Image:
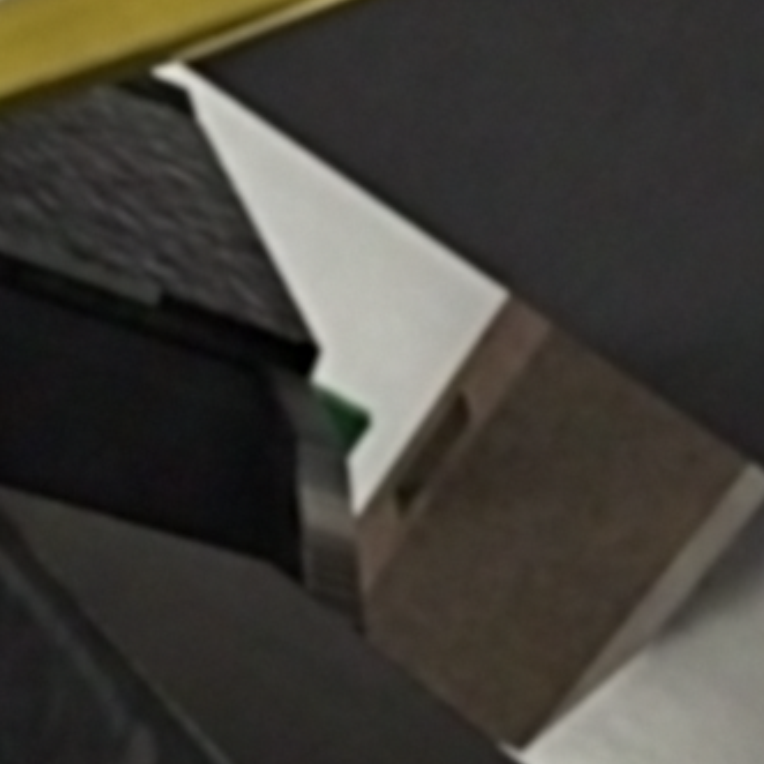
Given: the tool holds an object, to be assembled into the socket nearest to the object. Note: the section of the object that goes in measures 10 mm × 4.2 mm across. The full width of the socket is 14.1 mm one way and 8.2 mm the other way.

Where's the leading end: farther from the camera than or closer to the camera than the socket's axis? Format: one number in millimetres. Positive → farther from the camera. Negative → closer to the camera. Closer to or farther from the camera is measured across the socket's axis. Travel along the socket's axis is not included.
+5

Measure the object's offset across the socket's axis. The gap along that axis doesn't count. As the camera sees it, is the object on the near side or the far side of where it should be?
the far side

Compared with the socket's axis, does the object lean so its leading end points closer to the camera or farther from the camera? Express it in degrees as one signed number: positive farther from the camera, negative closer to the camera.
+1

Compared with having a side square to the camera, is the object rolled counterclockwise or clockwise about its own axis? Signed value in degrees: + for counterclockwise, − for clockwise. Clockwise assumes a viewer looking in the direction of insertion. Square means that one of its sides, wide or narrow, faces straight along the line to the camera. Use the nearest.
-24

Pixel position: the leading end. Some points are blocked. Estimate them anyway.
(350, 452)

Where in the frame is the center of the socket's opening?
(431, 455)

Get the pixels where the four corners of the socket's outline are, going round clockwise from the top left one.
(462, 387), (473, 417), (398, 523), (392, 490)

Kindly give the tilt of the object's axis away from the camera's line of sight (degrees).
74

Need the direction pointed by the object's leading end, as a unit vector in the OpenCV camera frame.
[0.89, 0.45, 0.09]

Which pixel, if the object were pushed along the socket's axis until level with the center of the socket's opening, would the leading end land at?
(401, 479)
